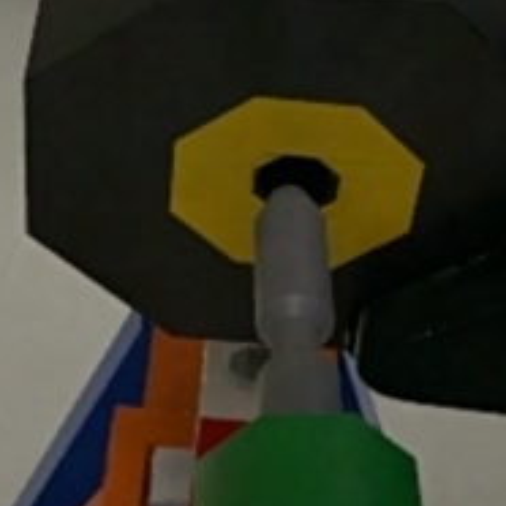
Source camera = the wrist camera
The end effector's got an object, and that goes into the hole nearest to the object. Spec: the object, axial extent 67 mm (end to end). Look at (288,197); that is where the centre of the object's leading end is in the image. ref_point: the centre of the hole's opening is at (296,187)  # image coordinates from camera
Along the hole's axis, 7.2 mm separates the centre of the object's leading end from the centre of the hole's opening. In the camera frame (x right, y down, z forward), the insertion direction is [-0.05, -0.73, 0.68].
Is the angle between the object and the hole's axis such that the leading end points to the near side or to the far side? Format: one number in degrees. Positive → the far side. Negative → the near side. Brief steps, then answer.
If it were straight, the object would be seen about 48° from end-on
It's seen about 37° from end-on
Its back end leans 48 - 37 = 11° to the near side, so its leading end points to the far side
=> 11

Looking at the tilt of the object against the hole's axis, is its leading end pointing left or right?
left

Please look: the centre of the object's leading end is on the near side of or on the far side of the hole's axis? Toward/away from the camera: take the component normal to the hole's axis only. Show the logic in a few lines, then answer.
Leading end at (288,197), hole at (296,187)
Gap along the axis ≈ 7.2 mm
Pushed straight in, it lands at (290,136)
Its miss has a component of 50.4 px to the near side
Scale that way ≈ 7.66 px/mm
Offset = 50.4 / 7.66 = 6.6 mm
=> near side

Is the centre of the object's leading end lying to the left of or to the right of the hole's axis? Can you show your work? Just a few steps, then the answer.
Leading end at (288,197), hole at (296,187)
Gap along the axis ≈ 7.2 mm
Pushed straight in, it lands at (290,136)
Its miss has a component of 7.3 px left
Scale that way ≈ 11.29 px/mm
Offset = 7.3 / 11.29 = 0.6 mm
=> left
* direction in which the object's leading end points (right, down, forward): [-0.12, -0.59, 0.80]
